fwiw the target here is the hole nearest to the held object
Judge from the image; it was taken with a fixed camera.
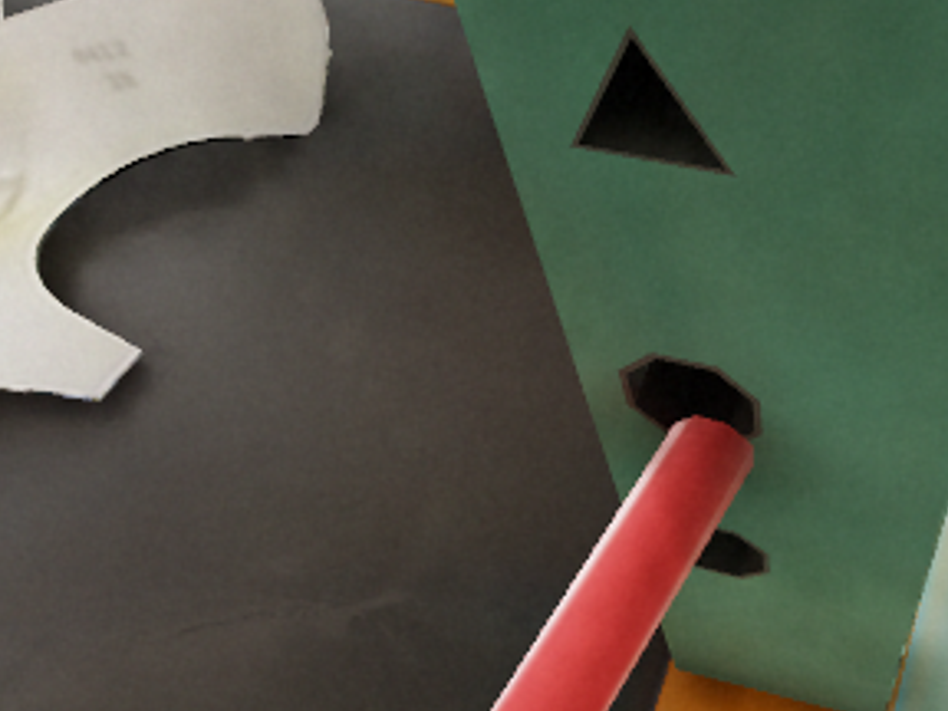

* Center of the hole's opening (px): [691, 403]
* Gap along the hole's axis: 1.1 mm
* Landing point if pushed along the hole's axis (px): [718, 432]
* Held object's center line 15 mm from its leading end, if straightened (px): [673, 568]
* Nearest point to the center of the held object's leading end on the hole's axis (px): [688, 412]
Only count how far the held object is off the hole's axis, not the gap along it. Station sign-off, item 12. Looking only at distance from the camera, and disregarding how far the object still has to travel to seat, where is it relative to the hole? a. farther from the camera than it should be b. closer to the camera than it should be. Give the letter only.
a
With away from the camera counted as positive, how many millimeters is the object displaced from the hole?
3.7 mm
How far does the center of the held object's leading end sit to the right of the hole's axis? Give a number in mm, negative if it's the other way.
3.6
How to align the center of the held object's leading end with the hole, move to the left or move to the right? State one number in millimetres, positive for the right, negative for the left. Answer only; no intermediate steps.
-3.6
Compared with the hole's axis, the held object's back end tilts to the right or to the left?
Left
